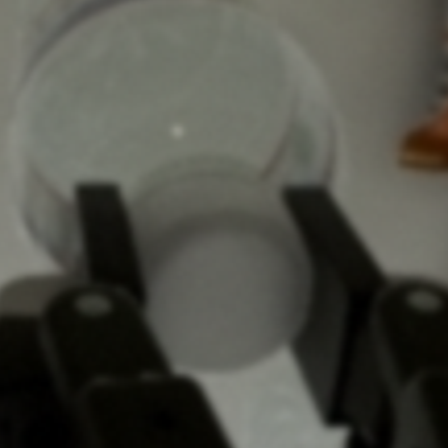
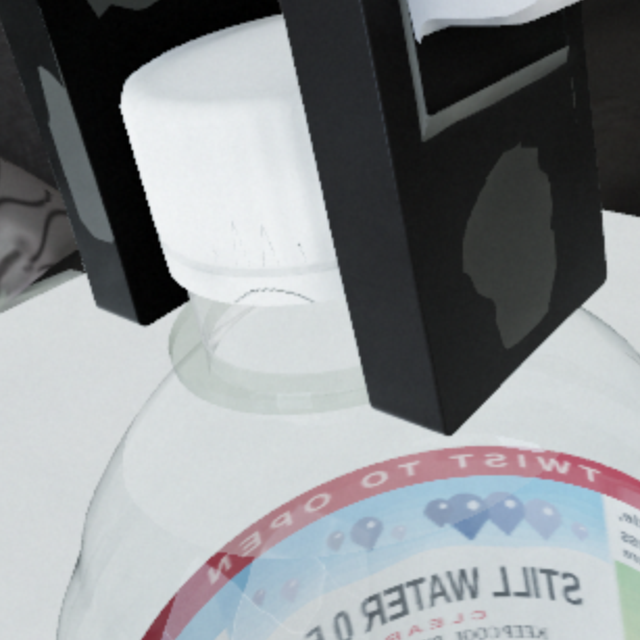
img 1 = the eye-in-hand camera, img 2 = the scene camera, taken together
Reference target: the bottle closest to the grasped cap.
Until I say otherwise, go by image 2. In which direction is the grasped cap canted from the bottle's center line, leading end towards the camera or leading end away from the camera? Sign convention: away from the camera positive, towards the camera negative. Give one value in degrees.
+2
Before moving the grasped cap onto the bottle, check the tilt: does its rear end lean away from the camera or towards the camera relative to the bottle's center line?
towards
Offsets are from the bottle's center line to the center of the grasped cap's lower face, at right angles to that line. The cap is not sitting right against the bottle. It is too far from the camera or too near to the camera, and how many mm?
Too far from the camera, by 1.9 mm.
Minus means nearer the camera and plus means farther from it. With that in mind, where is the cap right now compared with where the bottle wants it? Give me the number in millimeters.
+1.9 mm
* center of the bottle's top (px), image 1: (203,245)
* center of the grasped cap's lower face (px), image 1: (203,251)
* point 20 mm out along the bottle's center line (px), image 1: (221,303)
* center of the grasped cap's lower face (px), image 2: (342,213)
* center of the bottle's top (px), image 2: (349,290)
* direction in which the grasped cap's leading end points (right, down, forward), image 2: [0.14, 0.91, 0.38]
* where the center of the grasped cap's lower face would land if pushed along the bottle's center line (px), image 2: (356,279)
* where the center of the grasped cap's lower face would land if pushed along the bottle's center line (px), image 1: (198,234)
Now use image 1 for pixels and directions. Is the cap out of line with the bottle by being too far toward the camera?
Yes
